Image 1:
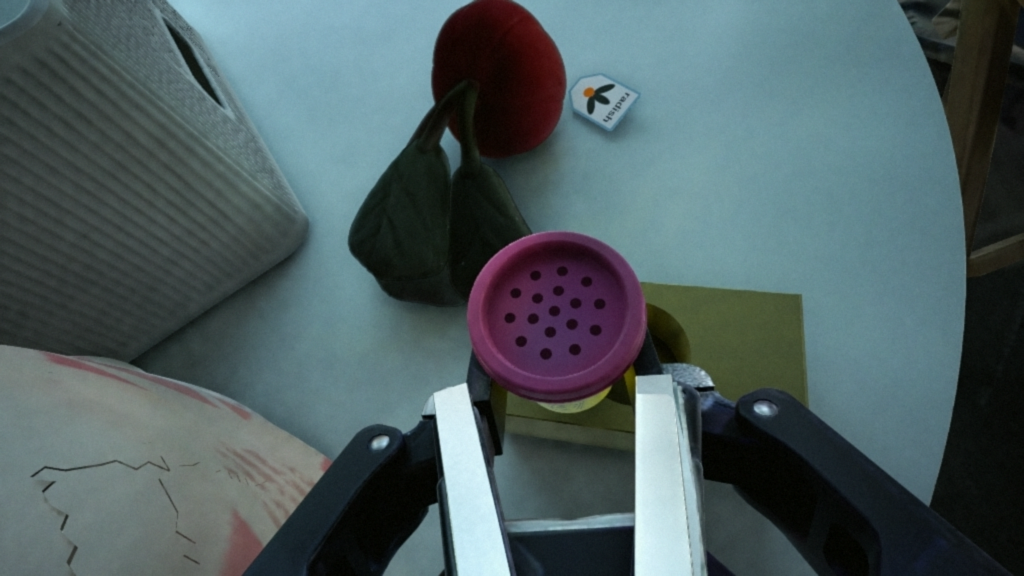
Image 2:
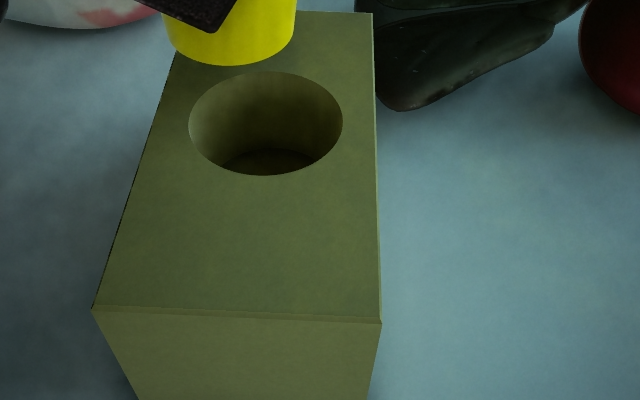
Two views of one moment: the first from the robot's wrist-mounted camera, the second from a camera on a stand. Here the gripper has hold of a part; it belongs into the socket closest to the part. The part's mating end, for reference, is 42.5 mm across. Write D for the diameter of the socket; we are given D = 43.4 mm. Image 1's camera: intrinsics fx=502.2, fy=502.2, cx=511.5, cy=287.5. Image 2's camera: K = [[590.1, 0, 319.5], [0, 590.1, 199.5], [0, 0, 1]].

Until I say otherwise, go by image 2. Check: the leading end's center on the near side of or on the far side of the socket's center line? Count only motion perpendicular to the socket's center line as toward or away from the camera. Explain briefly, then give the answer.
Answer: Image 2: leading end at (230, 27), socket at (266, 119)
Image 1: leading end at (567, 364), socket at (633, 351)
Let g be the gap along the axis, d the offset away from image 2's camera, and s the offset to the right in image 2
s ≈ -7.8 mm
In image 2 it looks 27.0 mm out along the axis: 0.74 g + 0.67 d + 0.02 s = 27.0
In image 1 it looks -23.4 mm across the axis (right is positive): -0.97 d - 0.23 s = -23.4
Solving: g = 13.2 mm, d = 26.0 mm
Final answer: far side

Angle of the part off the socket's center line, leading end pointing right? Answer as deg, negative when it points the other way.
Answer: -1
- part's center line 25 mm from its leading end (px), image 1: (561, 341)
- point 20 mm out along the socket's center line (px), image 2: (262, 60)
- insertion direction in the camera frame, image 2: [-0.02, 0.65, 0.76]
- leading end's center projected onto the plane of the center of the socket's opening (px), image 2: (234, 64)
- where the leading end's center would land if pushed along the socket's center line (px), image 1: (569, 373)

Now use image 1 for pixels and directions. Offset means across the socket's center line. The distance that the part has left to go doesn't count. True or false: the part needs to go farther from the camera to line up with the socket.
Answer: True

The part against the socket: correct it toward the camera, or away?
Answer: away

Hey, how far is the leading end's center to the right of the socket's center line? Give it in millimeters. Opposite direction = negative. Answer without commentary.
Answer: -25.7

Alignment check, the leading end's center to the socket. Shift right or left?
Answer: right
